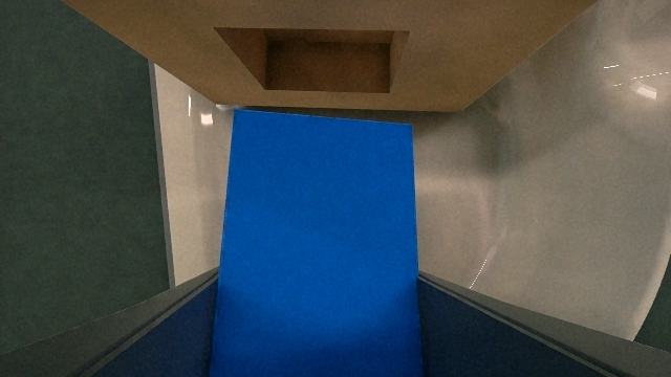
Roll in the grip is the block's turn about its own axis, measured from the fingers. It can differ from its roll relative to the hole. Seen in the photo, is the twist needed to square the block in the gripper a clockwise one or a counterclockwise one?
It's a counterclockwise twist.
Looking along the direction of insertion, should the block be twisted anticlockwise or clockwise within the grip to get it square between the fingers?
anticlockwise
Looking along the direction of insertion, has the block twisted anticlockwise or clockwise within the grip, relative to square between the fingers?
clockwise
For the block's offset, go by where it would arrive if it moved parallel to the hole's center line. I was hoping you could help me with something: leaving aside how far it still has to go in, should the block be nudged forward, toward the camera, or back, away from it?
forward
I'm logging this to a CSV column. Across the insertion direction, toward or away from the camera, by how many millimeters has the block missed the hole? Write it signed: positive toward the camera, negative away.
-4.5
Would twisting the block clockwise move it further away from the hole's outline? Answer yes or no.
Yes
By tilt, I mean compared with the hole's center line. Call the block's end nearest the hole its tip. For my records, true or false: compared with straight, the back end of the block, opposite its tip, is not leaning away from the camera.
True
